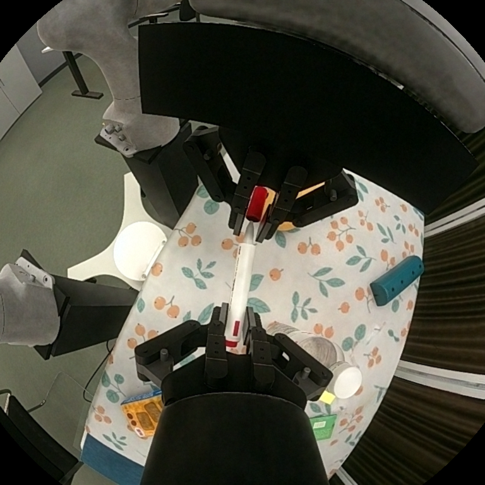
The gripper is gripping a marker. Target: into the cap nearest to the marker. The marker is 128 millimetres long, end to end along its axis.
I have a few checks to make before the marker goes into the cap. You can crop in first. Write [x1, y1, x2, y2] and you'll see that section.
[210, 190, 310, 290]
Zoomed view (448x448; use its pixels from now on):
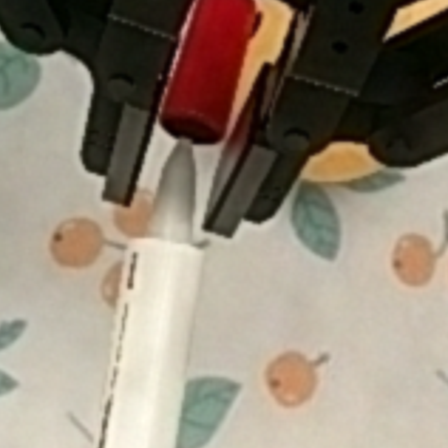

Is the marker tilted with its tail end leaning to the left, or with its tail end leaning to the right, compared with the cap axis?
Right

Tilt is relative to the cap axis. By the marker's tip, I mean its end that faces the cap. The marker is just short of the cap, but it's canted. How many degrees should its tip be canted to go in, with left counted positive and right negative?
-6°
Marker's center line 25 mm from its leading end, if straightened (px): (156, 239)
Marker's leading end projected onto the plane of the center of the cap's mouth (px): (187, 129)

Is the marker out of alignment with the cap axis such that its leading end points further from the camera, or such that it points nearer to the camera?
Nearer

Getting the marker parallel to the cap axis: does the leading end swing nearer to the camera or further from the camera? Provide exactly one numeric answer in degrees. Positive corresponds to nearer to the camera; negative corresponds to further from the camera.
-4
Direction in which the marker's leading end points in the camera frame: [0.16, -0.96, 0.22]
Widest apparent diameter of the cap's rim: 59 px
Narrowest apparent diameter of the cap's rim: 23 px
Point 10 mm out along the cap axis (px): (179, 170)
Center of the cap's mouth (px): (190, 131)
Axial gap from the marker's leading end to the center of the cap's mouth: 2.5 mm
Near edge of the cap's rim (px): (193, 120)
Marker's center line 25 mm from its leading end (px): (167, 243)

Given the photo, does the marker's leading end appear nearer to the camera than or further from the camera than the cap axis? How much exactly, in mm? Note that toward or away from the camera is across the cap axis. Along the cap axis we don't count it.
Nearer, 0.5 mm

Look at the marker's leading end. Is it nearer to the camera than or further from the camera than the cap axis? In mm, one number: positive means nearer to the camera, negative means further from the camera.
0.5
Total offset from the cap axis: 0.9 mm
